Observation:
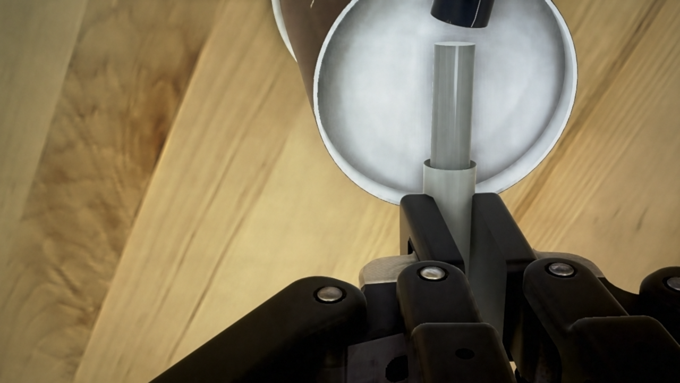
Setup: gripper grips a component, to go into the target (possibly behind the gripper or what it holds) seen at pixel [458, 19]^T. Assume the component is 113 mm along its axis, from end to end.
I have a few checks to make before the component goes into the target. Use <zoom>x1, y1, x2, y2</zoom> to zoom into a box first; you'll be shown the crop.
<zoom>360, 0, 570, 210</zoom>
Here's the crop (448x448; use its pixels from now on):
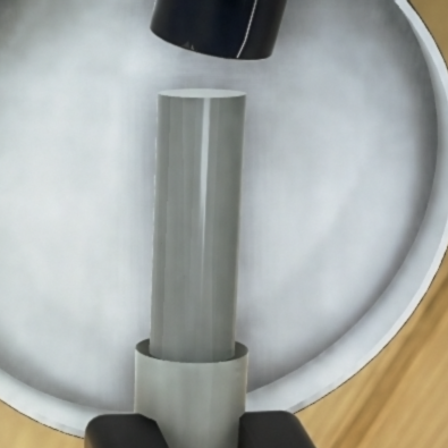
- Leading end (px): (201, 93)
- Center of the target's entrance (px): (210, 42)
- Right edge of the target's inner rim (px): (262, 53)
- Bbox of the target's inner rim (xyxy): [158, 26, 262, 58]
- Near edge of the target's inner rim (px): (207, 53)
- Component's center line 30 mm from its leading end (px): (190, 378)
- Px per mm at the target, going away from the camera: 2.2
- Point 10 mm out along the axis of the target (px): (186, 139)
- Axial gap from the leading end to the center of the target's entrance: 5.6 mm
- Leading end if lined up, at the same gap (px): (196, 96)
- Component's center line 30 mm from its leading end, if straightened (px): (135, 357)
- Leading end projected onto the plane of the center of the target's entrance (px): (215, 38)
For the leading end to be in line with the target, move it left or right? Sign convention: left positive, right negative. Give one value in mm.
0.4
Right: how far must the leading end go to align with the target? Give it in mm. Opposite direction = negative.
-0.4
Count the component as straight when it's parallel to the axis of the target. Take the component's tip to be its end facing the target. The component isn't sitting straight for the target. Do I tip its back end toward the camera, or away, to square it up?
Away
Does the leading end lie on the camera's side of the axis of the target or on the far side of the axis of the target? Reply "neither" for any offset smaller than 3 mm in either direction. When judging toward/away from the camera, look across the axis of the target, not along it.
neither
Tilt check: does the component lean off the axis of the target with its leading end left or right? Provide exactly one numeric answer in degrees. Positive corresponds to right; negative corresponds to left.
-12
